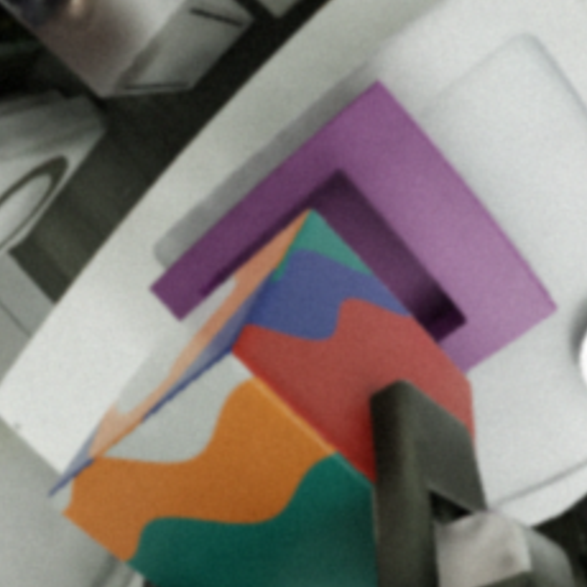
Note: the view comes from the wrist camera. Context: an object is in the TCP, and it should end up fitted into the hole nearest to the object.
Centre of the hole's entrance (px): [330, 305]
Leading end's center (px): [308, 364]
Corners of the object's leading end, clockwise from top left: [155, 344], [312, 204], [473, 383], [305, 480]
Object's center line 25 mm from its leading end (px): [285, 430]
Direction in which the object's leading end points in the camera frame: [0.17, -0.49, 0.86]
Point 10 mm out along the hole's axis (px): [325, 318]
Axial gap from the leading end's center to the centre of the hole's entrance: 46 mm
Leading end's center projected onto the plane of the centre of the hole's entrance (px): [332, 293]
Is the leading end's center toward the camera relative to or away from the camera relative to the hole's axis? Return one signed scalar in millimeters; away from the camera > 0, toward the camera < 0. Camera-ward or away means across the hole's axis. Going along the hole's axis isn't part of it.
-4
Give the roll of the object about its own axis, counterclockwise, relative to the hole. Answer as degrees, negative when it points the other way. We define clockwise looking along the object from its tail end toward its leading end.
1
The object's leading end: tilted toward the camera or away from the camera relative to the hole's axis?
Toward
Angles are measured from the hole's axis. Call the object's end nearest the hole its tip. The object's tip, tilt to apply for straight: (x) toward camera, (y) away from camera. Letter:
y
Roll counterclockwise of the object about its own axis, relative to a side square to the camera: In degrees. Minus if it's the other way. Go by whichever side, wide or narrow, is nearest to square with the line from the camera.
-31
